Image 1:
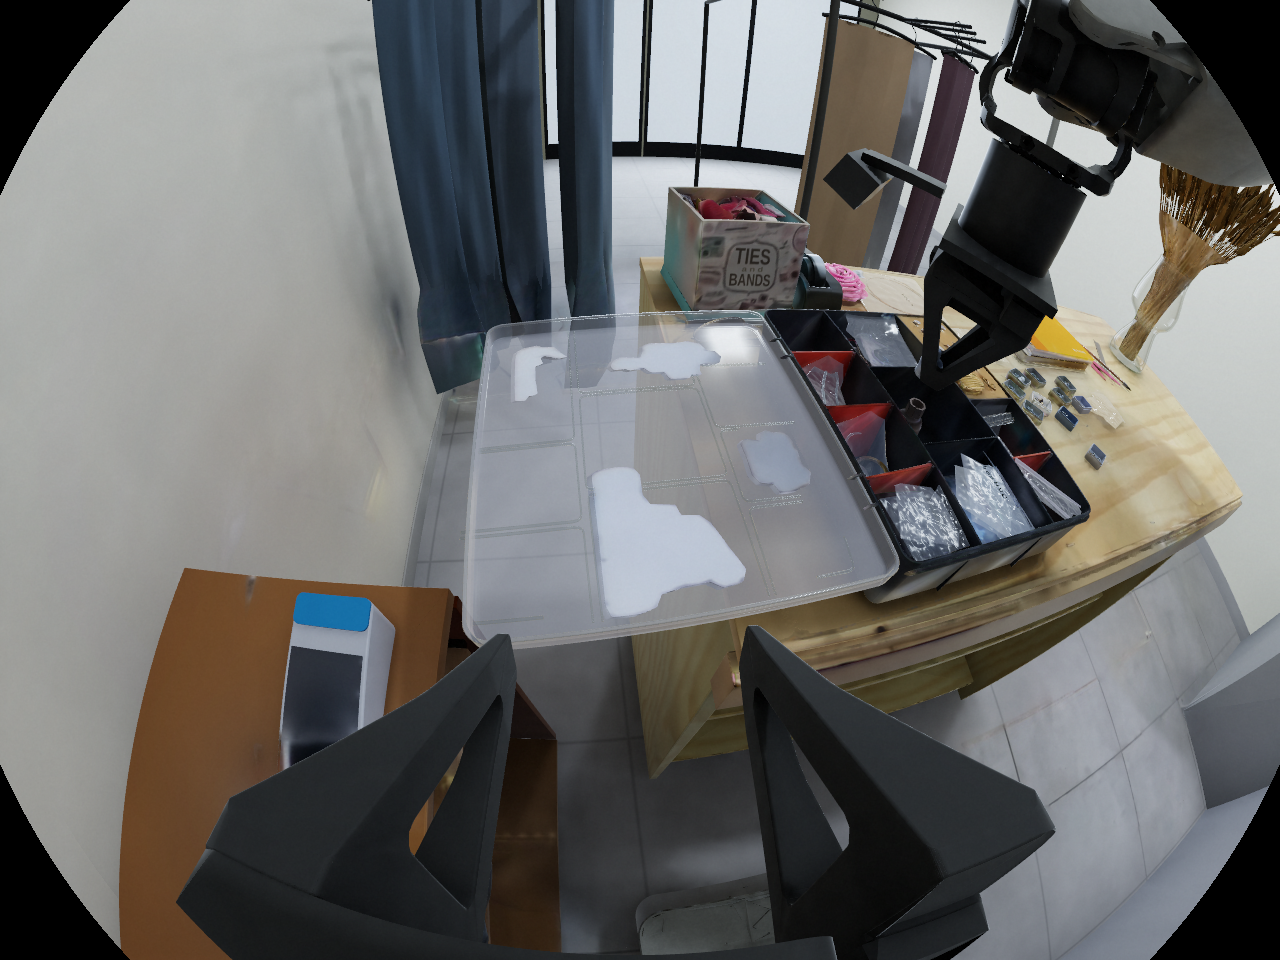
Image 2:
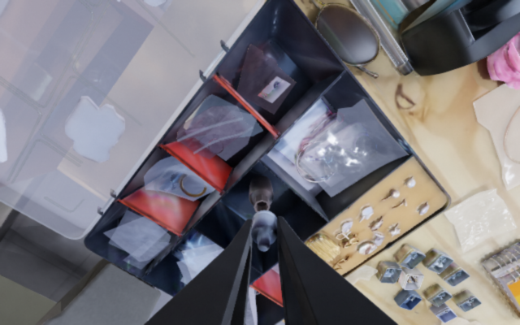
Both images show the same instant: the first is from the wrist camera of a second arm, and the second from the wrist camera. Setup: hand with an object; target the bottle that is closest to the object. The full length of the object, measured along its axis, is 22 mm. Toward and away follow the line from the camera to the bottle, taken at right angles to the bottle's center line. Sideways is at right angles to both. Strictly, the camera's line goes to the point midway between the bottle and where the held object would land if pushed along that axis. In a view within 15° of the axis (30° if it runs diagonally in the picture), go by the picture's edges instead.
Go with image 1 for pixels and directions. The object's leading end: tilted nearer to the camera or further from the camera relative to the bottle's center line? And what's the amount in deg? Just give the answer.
4 degrees further
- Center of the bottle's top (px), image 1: (917, 403)
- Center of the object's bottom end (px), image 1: (925, 375)
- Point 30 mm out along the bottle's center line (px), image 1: (935, 369)
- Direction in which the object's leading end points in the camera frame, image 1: [0.02, 0.60, 0.80]
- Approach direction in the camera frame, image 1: [-0.03, 0.64, 0.77]
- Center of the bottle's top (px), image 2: (261, 207)
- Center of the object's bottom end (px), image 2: (265, 221)
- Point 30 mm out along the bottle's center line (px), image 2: (262, 235)
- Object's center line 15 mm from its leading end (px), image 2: (264, 238)
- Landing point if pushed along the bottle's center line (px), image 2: (263, 202)
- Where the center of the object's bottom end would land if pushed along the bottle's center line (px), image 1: (913, 400)
